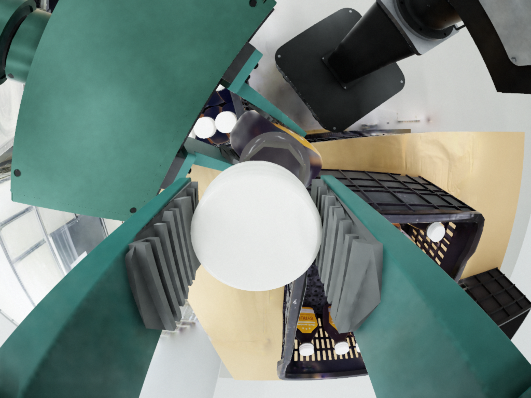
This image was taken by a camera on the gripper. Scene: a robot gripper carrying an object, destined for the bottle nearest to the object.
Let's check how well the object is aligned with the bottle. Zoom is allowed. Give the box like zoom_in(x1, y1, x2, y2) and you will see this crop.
zoom_in(130, 90, 340, 300)
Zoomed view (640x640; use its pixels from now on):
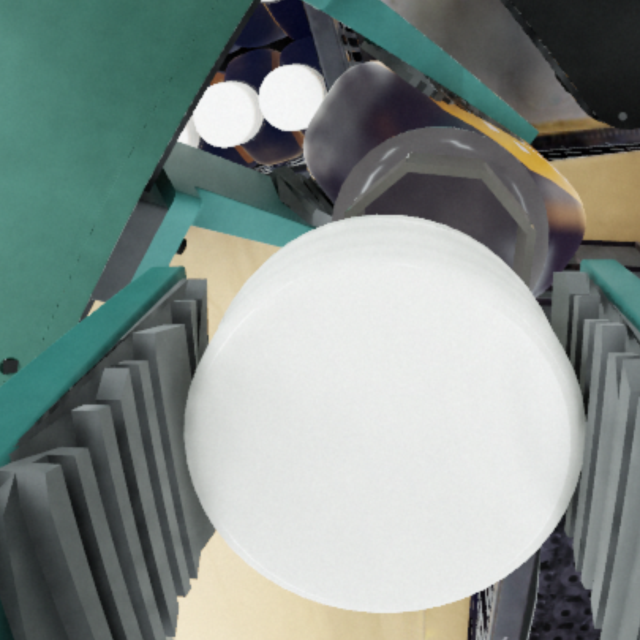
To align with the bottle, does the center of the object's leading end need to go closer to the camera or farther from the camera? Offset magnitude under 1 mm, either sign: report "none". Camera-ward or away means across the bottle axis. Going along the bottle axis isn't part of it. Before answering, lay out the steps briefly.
Leading end at [384, 379], bottle at [437, 260]
Gap along the axis ≈ 34.8 mm
Pushed straight on, it lands at [408, 289]
Its miss has a component of 34.5 px farther from the camera
Scale that way ≈ 6.22 px/mm
Offset = 34.5 / 6.22 = 5.5 mm
Final answer: Closer
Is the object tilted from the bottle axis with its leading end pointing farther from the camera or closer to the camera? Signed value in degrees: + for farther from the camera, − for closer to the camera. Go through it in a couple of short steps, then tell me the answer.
Leading end at [384, 379]
10 mm back along its center line: [384, 418]
If it were straight, that would be at [373, 419]
The difference has a component of 3.4 px closer to the camera
At about 9.01 px/mm, that's 3.4 / 9.01 = 0.4 mm
Its rear end leans asin(0.4 / 10) = 2° that way, so its leading end points farther from the camera
Final answer: 2
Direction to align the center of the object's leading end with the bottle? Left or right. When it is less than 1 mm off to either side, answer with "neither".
Right
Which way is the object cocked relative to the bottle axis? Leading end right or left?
Left
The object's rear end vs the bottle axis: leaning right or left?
Right
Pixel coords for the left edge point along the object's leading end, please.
[221, 348]
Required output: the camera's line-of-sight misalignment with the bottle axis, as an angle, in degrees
14
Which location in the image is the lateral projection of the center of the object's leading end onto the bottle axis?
[424, 340]
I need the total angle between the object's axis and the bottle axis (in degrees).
6
